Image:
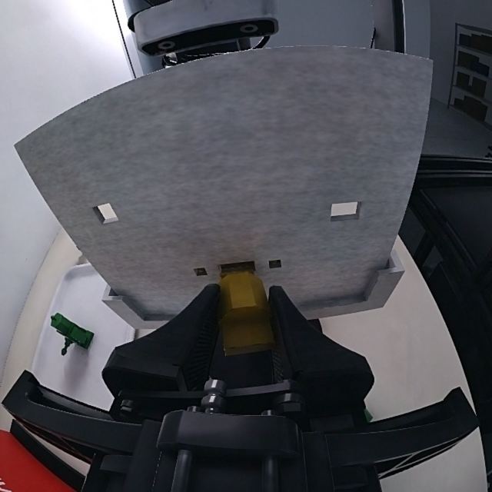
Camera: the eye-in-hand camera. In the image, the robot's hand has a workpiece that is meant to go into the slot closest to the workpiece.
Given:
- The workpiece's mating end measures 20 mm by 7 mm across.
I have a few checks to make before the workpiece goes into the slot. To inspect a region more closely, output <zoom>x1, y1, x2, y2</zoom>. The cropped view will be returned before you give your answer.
<zoom>160, 220, 320, 380</zoom>
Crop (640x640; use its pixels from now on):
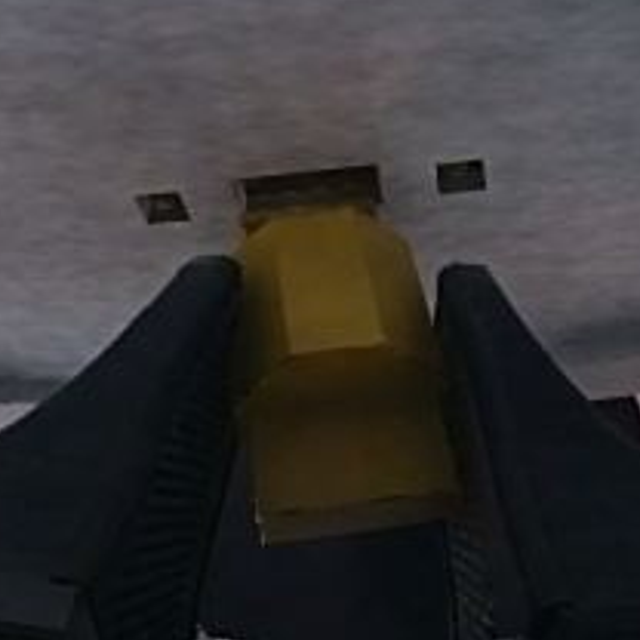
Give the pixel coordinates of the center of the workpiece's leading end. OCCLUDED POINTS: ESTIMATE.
(307,218)
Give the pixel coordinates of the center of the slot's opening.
(308,193)
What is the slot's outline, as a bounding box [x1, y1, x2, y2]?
[231, 167, 383, 218]
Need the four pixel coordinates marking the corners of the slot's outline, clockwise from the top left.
(231,182), (375,167), (383,204), (245,218)
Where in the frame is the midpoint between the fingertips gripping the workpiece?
(336,325)
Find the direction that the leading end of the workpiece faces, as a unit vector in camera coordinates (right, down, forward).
[-0.14, -0.53, 0.84]
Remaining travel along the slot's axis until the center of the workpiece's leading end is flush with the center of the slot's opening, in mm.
4.7 mm
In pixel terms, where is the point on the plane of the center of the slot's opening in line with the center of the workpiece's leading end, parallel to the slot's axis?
(307,194)
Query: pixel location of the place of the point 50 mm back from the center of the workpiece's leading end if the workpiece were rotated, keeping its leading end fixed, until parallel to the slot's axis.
(303,546)
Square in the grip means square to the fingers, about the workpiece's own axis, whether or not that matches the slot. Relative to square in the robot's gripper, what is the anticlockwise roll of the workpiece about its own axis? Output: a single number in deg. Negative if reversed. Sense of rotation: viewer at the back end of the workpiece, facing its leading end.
3.7
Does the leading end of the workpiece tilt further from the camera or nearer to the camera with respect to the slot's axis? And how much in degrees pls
Further, 13.6 deg
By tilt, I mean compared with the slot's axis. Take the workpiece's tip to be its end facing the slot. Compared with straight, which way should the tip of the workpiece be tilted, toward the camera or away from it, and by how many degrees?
Toward the camera, 13.6°
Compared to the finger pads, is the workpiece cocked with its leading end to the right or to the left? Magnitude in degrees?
Left, 9.5 deg
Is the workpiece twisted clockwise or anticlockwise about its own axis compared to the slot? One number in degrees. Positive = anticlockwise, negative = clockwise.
-7.1
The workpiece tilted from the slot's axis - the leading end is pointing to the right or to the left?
Left
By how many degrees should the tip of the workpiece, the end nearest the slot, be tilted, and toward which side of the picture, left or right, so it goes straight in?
6.7° to the right
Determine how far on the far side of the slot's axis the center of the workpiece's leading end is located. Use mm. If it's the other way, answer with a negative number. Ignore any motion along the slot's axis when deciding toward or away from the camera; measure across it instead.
0.1
